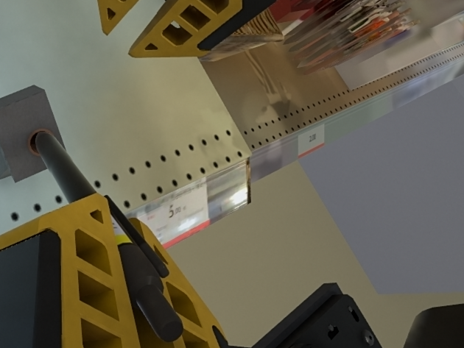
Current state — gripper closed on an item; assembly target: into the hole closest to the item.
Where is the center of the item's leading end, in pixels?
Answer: (40, 134)
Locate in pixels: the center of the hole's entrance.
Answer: (41, 142)
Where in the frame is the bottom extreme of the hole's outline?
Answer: (41, 153)
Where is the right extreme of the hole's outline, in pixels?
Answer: (53, 141)
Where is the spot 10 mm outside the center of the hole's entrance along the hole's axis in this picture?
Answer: (46, 147)
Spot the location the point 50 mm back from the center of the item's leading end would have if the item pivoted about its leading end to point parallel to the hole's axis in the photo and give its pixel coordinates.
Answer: (67, 160)
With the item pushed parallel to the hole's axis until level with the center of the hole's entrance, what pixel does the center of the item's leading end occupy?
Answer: (39, 134)
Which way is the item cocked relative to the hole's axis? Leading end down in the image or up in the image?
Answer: up
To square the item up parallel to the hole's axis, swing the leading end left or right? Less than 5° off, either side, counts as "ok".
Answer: ok
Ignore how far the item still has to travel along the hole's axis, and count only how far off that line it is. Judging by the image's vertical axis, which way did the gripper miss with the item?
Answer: Up
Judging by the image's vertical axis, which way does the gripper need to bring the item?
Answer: Down
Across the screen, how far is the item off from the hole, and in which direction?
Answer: 1.2 mm to the left
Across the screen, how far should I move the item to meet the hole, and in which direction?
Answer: 1.2 mm to the right
